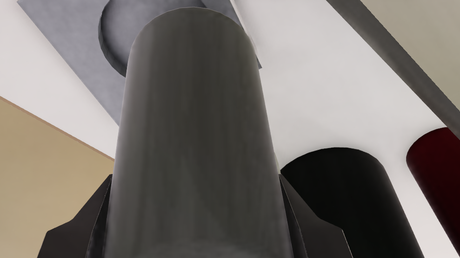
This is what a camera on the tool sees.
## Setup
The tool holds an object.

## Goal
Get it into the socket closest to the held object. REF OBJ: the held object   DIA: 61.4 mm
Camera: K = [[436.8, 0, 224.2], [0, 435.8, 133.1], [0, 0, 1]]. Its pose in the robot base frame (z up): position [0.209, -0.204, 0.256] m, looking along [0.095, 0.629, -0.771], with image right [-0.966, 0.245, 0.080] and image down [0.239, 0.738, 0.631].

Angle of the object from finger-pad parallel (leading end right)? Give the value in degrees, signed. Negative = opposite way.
-1.0
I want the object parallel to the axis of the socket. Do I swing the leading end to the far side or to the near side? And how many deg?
0.3 deg to the near side
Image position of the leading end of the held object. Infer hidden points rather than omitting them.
(193,65)
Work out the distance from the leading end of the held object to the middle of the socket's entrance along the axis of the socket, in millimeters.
41.6
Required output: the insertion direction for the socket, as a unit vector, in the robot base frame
[0.00, 0.00, -1.00]
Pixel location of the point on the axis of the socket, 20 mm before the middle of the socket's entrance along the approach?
(156,56)
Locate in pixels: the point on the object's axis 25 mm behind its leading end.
(194,93)
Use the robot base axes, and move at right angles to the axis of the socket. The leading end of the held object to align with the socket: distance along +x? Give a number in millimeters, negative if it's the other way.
20.1
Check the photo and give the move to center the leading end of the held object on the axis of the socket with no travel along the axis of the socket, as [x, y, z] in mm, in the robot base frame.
[20.1, 1.1, 0.0]
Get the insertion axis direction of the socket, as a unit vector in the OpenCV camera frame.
[-0.08, -0.63, 0.77]
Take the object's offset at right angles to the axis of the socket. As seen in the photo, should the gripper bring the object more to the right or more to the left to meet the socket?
It should bring it more to the left.
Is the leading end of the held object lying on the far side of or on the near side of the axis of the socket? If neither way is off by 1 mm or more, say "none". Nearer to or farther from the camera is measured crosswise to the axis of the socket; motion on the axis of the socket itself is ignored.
Near side
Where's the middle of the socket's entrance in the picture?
(158,38)
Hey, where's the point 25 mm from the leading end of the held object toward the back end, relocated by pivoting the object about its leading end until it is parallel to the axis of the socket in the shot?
(194,93)
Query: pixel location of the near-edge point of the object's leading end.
(196,5)
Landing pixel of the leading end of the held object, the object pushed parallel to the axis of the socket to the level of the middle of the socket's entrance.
(191,27)
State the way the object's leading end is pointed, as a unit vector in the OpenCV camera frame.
[-0.07, -0.63, 0.78]
